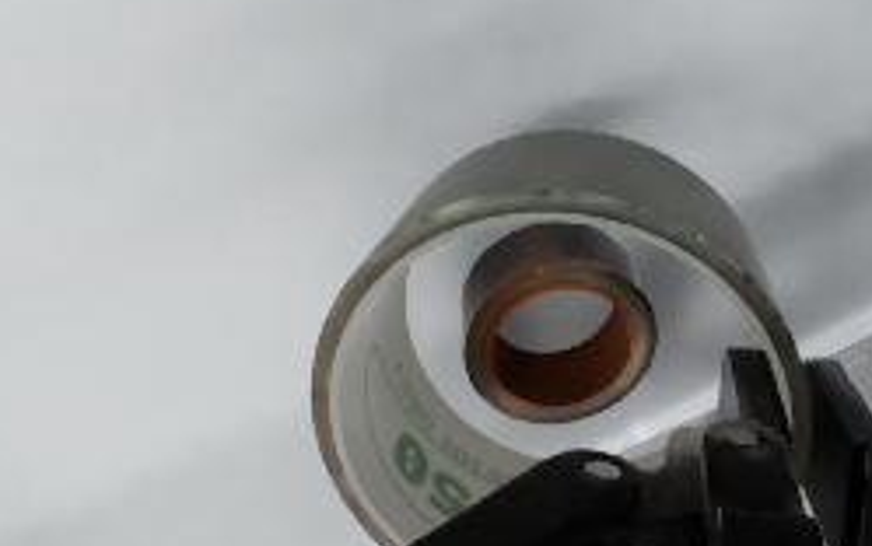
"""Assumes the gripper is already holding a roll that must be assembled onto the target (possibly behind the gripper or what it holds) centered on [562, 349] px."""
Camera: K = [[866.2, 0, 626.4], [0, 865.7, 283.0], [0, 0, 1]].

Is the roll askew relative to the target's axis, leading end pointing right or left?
Right
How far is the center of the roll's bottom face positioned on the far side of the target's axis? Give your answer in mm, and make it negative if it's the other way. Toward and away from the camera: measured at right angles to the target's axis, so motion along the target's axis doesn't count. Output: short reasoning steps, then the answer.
Leading end at (577,320), target at (562,349)
Gap along the axis ≈ 12.6 mm
Pushed straight on, it lands at (570,291)
Its miss has a component of 54.3 px closer to the camera
Scale that way ≈ 3.46 px/mm
Offset = 54.3 / 3.46 = 15.7 mm
=> -15.7
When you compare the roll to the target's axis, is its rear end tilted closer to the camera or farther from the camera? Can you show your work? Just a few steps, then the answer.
Leading end at (577,320)
30 mm back along its center line: (568,383)
If it were straight, that would be at (599,401)
The difference has a component of 22.7 px closer to the camera
At about 4.08 px/mm, that's 22.7 / 4.08 = 5.6 mm
Its rear end leans asin(5.6 / 30) = 11° that way, so its leading end points farther from the camera
=> Closer
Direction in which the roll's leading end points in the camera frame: [0.00, -0.37, 0.93]
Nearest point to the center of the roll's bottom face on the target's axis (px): (569,379)
